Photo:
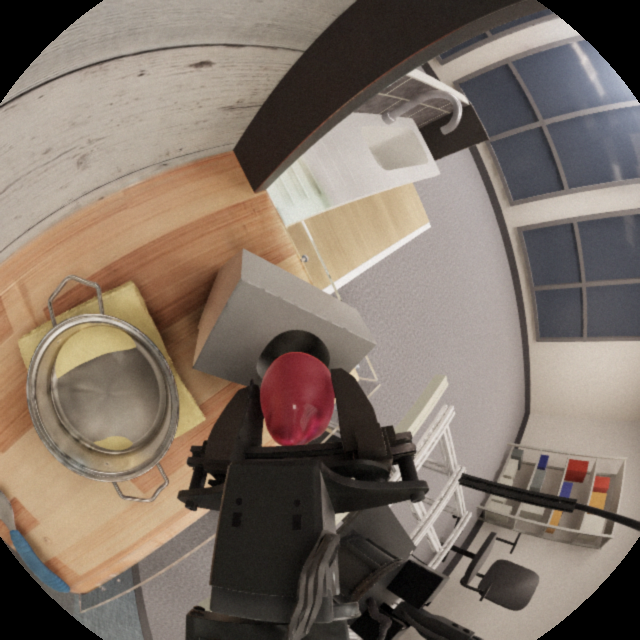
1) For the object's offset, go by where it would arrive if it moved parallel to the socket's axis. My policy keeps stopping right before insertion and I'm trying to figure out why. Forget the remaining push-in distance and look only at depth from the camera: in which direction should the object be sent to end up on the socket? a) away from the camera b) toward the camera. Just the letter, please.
b
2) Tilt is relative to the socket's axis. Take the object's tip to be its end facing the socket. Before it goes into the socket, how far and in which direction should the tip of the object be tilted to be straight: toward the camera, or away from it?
7° toward the camera
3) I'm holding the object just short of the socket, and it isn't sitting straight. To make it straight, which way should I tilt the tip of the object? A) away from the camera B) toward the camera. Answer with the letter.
B
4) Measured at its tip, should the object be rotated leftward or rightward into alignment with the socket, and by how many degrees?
Leftward, 11°
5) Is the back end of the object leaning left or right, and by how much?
Left, 11°
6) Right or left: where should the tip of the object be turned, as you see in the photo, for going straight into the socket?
left
